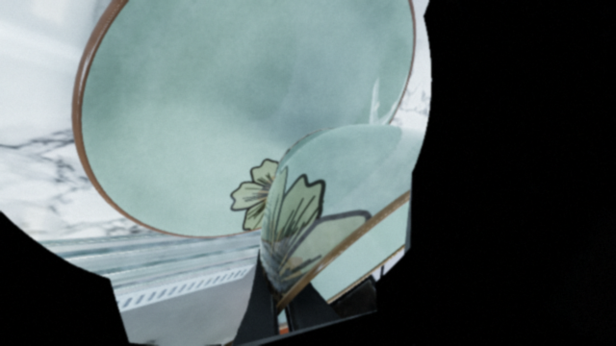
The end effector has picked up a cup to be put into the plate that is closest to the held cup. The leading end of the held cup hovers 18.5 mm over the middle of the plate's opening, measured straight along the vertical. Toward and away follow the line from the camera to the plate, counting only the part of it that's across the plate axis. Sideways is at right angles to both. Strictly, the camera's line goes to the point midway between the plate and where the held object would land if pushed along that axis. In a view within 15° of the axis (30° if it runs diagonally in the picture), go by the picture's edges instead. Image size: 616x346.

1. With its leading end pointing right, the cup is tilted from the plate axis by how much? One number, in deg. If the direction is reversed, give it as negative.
-1
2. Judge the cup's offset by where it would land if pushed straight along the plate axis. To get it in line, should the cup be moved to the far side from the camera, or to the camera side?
To the camera side, 4.4 mm.
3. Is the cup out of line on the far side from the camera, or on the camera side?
On the far side from the camera, 4.4 mm.
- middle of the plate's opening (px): (291, 141)
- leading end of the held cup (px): (311, 161)
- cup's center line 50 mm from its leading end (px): (363, 225)
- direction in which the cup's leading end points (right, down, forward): [-0.53, -0.68, 0.51]
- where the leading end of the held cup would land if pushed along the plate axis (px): (296, 142)
